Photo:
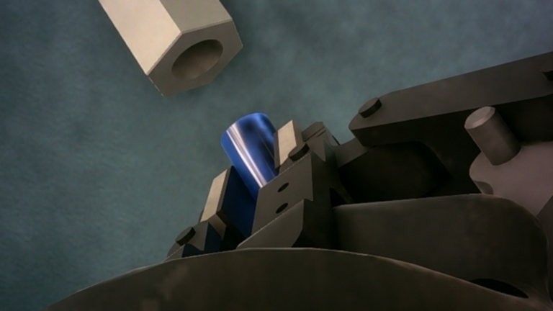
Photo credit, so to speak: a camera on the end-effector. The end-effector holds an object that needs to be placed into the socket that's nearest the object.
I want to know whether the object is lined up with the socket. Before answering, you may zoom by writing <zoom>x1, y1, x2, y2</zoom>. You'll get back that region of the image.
<zoom>120, 0, 340, 220</zoom>
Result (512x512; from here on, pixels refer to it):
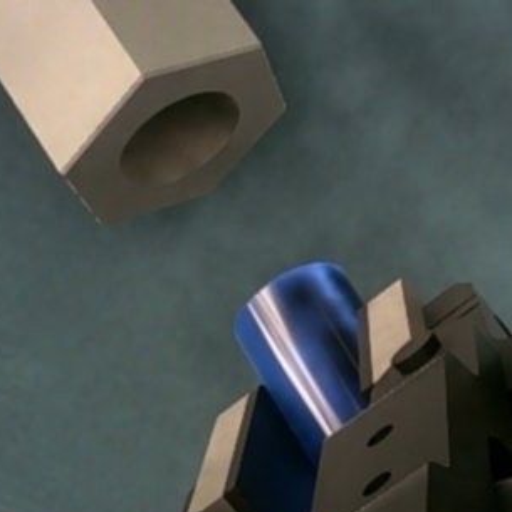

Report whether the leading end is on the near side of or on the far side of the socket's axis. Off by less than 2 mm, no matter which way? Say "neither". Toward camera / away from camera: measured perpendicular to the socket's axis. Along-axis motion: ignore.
Near side

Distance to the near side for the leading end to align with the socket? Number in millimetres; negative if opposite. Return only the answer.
-5

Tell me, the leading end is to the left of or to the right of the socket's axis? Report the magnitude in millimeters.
0 mm

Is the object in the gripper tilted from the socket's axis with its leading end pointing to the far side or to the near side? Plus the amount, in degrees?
Far side, 6.6°

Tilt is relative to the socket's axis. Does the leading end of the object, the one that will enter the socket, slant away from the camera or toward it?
away
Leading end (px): [290, 304]
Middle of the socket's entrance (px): [180, 140]
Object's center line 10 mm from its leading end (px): [327, 364]
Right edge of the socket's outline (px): [237, 102]
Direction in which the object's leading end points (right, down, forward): [-0.49, -0.76, 0.42]
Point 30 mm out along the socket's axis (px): [294, 307]
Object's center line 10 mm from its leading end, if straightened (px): [332, 365]
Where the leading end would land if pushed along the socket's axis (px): [168, 126]
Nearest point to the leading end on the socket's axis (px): [299, 315]
